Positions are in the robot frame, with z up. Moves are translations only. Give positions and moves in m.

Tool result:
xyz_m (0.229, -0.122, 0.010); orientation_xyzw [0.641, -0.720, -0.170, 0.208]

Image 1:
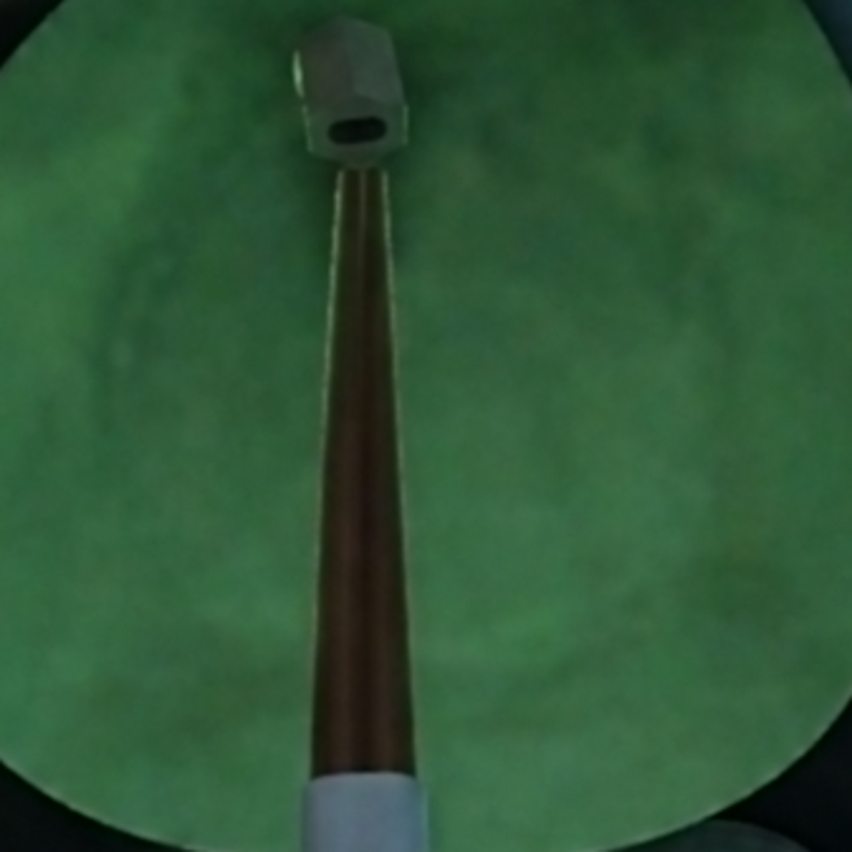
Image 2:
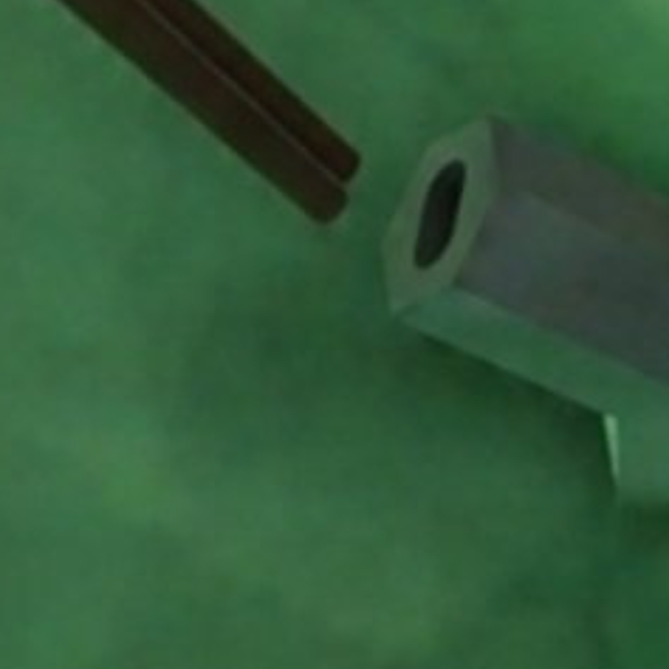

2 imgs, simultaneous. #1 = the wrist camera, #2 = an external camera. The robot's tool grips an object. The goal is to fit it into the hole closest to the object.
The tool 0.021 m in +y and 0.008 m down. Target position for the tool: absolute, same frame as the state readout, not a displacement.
(0.229, -0.101, 0.002)
